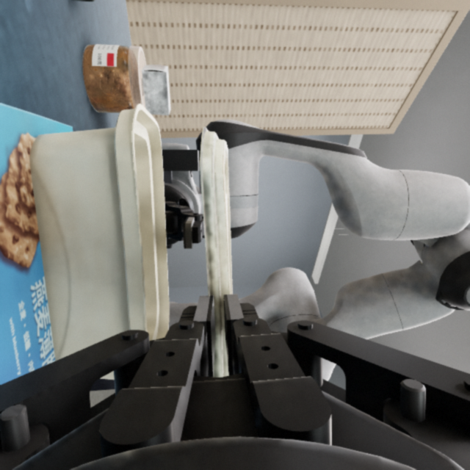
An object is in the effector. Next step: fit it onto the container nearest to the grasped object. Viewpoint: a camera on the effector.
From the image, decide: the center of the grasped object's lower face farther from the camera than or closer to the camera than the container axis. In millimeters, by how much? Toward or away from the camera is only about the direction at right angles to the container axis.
Hard to tell from this view: somewhere between 29 mm closer and 7 mm closer. I'd look again from closer, or from another side.

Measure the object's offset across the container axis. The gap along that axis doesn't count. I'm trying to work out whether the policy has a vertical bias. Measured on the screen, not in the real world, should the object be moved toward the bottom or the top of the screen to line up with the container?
Top

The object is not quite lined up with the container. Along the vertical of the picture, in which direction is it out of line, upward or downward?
Downward

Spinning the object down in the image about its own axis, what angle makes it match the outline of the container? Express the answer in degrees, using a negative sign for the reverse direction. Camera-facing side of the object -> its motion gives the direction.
2

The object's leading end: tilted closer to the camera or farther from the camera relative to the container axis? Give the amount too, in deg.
Farther, 6°

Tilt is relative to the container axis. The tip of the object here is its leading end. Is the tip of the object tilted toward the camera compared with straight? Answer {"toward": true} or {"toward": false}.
{"toward": false}

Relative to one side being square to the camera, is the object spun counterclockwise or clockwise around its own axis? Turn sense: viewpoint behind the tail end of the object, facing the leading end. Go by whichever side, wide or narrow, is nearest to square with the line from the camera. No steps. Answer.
Counterclockwise
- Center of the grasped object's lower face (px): x=214, y=277
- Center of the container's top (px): x=157, y=248
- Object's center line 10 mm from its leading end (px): x=229, y=276
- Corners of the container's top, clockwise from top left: x=131, y=91, x=161, y=126, x=170, y=323, x=152, y=427
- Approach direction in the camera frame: [-0.99, 0.02, -0.11]
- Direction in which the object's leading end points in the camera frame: [-1.00, 0.03, 0.00]
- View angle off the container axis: 83°
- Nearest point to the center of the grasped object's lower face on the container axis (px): x=212, y=247
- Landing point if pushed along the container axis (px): x=156, y=279
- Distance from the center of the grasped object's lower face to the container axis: 24 mm
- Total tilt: 6°
